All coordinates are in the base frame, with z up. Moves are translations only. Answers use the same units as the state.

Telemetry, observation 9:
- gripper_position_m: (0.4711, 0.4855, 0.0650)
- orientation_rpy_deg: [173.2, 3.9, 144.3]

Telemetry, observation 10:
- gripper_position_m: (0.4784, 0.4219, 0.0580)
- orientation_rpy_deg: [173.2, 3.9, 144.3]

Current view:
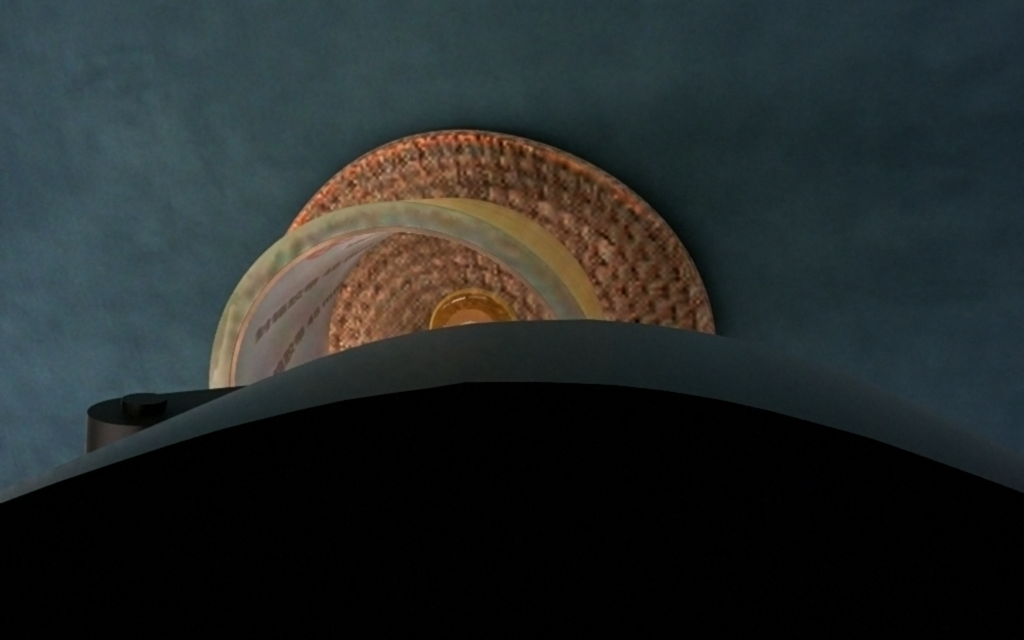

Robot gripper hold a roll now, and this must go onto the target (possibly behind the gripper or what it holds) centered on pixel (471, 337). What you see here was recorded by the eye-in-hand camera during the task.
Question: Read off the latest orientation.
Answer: [173.2, 3.9, 144.3]

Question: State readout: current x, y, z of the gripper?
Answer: (0.4784, 0.4219, 0.0580)

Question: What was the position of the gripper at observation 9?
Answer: (0.4711, 0.4855, 0.0650)
